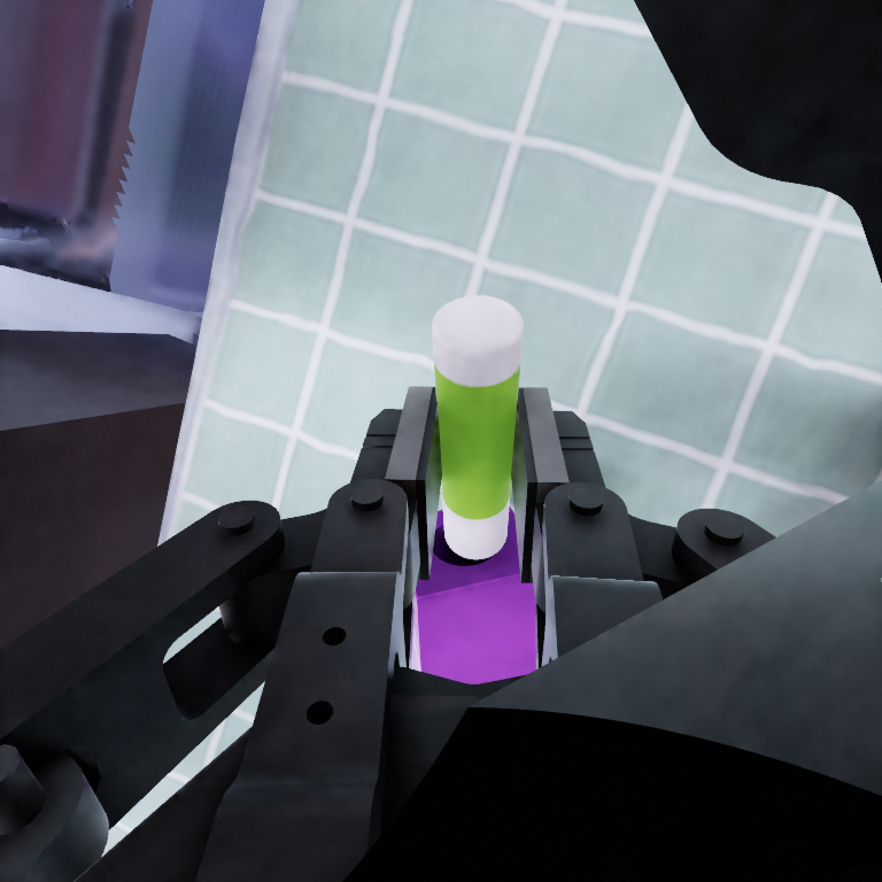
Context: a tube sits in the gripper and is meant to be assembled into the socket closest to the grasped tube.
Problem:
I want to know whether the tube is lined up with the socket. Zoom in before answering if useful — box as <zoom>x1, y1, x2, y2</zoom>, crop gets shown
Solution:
<zoom>330, 290, 660, 620</zoom>
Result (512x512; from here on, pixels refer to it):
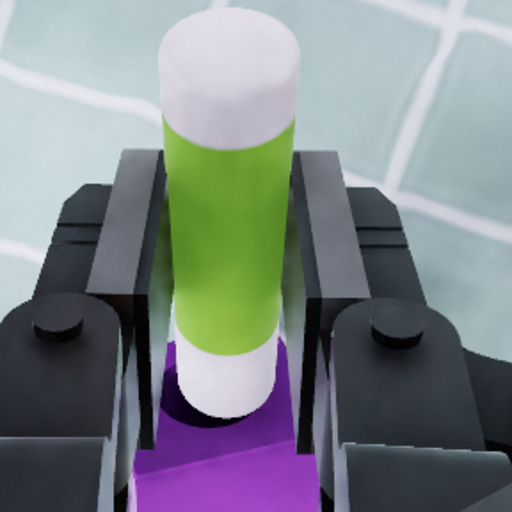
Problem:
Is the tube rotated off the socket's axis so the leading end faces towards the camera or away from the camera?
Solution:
Away
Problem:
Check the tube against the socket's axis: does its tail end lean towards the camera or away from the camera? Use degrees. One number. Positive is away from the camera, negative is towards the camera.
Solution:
-17
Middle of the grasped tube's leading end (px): (226, 377)
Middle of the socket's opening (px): (208, 390)
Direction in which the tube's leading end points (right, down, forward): [0.04, 0.65, 0.75]
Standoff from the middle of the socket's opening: 3.3 mm
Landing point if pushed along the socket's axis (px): (225, 392)
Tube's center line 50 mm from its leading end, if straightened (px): (229, 106)
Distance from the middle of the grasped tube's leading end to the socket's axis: 3.0 mm
